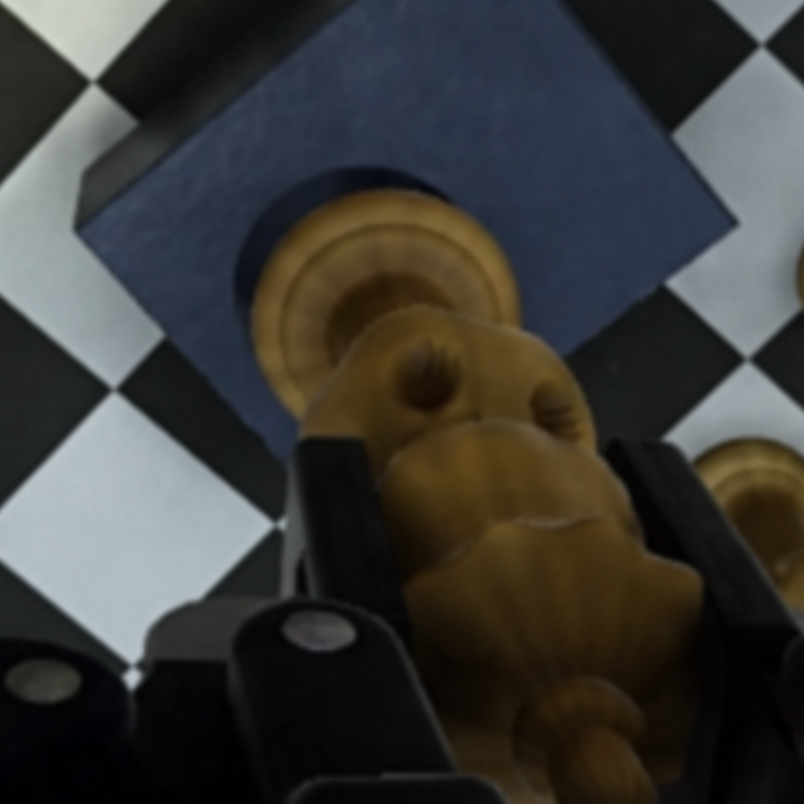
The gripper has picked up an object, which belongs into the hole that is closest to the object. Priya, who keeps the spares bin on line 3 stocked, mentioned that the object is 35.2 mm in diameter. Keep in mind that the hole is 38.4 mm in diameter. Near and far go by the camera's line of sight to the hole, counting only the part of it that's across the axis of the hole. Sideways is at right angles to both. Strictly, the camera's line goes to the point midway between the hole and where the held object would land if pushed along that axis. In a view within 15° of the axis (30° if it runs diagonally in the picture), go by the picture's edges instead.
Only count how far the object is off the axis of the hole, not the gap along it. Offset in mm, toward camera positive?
7 mm

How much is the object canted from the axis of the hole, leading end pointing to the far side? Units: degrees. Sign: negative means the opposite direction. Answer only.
+1

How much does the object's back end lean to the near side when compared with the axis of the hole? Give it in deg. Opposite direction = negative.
+1
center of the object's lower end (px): (382, 314)
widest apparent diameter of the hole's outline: 253 px
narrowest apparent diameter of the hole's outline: 237 px
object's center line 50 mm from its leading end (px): (437, 454)
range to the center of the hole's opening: 27.1 cm
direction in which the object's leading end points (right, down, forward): [0.03, -0.26, 0.96]
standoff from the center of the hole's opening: 33 mm
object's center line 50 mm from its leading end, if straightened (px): (439, 463)
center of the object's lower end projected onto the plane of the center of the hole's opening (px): (356, 244)
